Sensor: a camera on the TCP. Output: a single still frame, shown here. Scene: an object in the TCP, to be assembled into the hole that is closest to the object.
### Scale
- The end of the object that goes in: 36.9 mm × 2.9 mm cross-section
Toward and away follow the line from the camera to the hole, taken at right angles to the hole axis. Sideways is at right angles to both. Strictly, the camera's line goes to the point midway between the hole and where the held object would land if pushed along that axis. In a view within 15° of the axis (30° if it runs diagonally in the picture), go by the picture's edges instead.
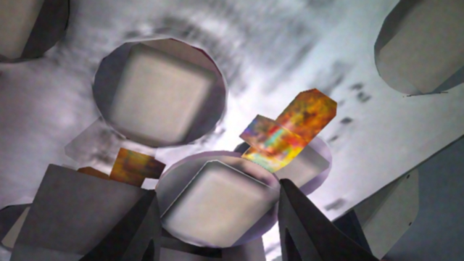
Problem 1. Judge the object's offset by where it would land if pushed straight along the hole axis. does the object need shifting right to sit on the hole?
no
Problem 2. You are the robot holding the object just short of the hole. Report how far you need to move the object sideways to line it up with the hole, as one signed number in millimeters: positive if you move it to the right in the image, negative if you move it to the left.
-3 mm
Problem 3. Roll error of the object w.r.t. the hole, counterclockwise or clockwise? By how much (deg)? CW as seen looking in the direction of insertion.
Clockwise, 4.6°
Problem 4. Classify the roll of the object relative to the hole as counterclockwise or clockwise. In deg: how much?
Clockwise, 4.6°
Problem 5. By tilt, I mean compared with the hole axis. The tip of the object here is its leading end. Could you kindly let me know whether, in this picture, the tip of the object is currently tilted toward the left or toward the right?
The tip is tilted toward the left.
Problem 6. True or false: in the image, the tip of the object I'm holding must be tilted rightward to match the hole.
True
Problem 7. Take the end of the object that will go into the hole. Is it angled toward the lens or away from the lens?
Toward the lens
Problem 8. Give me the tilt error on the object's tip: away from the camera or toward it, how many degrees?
Toward the camera, 3.0°
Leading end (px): (187, 240)
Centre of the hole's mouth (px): (174, 244)
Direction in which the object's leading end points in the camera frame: [-0.55, 0.68, 0.48]
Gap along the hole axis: 6 mm
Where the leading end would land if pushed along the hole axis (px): (180, 249)
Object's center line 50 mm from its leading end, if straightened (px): (261, 140)
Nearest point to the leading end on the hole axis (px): (180, 235)
